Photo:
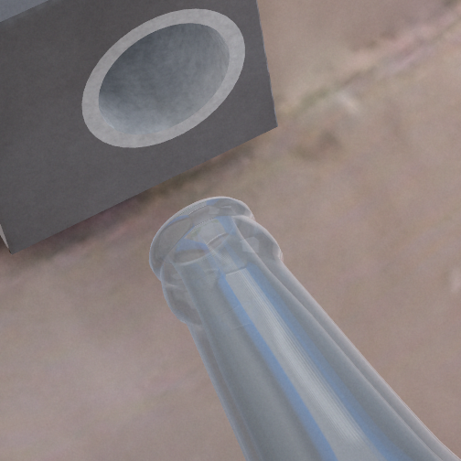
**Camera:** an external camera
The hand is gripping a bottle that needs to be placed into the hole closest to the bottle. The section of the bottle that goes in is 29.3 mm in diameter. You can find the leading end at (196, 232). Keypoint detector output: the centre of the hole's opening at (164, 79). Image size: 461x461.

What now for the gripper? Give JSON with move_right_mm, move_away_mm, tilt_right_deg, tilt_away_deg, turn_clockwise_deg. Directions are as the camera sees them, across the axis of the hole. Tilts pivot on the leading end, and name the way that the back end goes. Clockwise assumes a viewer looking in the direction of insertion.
{"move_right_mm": 13.8, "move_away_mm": -11.7, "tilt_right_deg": 1, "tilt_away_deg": -3, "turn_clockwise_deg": 0}
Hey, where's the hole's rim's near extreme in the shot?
(139, 39)
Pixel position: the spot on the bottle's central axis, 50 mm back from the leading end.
(296, 392)
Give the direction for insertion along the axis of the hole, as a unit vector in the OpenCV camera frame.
[-0.47, -0.67, 0.58]
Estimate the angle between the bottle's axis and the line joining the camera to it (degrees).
57.4 degrees
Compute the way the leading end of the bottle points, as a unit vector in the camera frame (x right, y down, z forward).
[-0.47, -0.70, 0.54]
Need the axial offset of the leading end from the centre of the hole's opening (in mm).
35 mm
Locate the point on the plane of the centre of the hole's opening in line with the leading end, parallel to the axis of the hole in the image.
(134, 136)
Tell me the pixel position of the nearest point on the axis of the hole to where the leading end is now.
(229, 175)
